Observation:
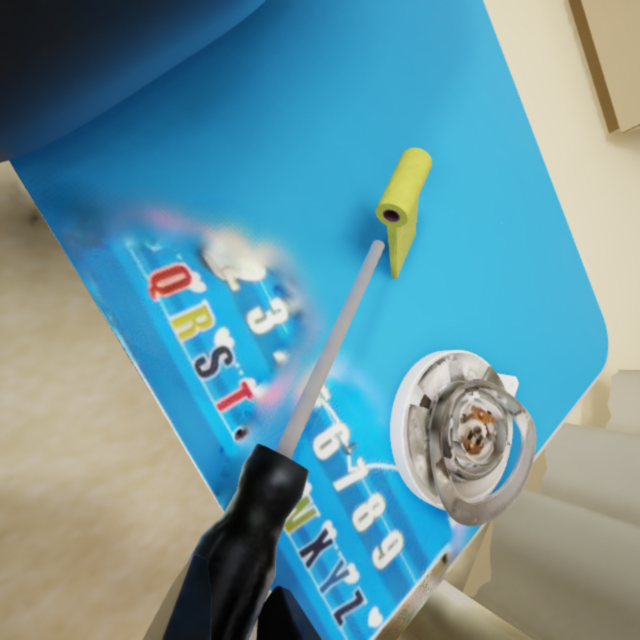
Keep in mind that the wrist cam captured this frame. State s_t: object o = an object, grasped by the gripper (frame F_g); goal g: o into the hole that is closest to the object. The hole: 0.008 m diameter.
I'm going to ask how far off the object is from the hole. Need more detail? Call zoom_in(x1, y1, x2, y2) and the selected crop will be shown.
zoom_in(270, 160, 440, 330)
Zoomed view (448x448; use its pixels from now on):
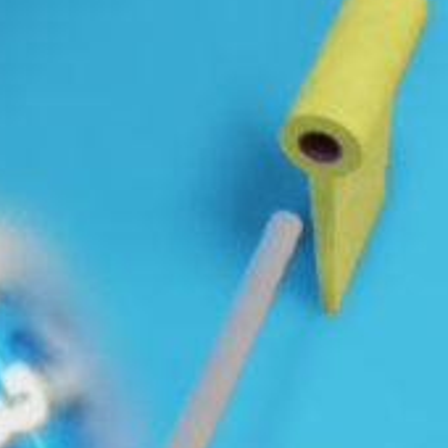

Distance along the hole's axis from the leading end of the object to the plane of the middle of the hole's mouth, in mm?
22.3 mm

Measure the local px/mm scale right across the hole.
5.1

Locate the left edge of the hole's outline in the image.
(300, 139)

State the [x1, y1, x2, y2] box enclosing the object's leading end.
[271, 209, 302, 233]

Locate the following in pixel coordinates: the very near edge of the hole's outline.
(325, 134)

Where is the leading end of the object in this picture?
(286, 221)

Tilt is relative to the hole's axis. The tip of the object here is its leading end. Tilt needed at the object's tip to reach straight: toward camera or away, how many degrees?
Toward, 9°

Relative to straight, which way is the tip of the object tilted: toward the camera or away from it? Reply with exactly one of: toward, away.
away

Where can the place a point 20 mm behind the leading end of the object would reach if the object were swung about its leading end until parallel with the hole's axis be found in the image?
(246, 310)

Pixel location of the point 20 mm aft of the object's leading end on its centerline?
(251, 301)

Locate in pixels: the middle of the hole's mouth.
(319, 147)

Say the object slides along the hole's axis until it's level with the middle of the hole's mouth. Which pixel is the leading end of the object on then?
(328, 130)

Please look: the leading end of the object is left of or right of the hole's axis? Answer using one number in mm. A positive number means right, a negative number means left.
0.2

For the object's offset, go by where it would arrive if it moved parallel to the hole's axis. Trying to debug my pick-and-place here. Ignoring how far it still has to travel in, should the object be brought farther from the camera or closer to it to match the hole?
Farther
